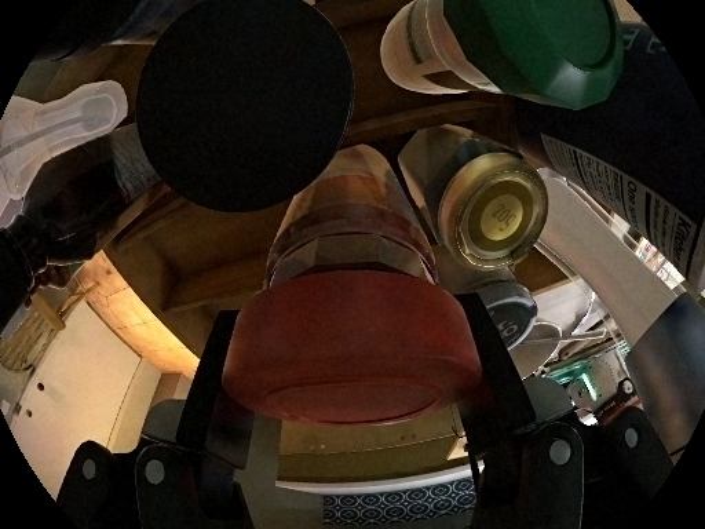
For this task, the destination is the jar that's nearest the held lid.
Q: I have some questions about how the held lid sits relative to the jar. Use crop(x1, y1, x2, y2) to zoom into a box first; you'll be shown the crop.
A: crop(170, 190, 490, 510)
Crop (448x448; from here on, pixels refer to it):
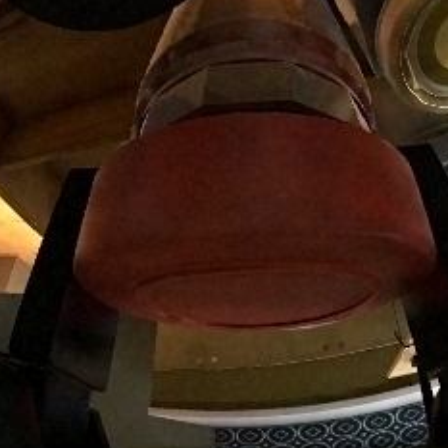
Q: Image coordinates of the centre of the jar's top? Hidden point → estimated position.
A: (256, 205)
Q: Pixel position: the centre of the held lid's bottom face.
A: (254, 221)
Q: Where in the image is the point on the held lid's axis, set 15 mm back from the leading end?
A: (258, 306)
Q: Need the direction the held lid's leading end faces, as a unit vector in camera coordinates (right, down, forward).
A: [-0.03, -0.71, 0.70]
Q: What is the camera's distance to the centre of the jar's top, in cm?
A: 6.9 cm
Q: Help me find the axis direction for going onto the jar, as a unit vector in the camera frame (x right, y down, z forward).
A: [-0.03, -0.60, 0.80]
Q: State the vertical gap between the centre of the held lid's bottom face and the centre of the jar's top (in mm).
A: 5 mm
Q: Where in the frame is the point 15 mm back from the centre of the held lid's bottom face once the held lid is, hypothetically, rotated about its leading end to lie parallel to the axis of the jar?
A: (257, 302)
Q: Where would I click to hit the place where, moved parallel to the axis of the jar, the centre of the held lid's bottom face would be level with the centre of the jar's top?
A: (254, 198)
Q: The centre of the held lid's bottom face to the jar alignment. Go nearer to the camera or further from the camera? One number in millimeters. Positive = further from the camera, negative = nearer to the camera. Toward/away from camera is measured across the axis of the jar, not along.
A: 2
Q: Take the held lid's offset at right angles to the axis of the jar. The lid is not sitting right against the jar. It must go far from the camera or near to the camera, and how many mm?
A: Far from the camera, by 2 mm.
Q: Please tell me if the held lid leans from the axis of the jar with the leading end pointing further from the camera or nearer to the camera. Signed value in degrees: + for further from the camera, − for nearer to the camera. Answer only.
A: -8.2
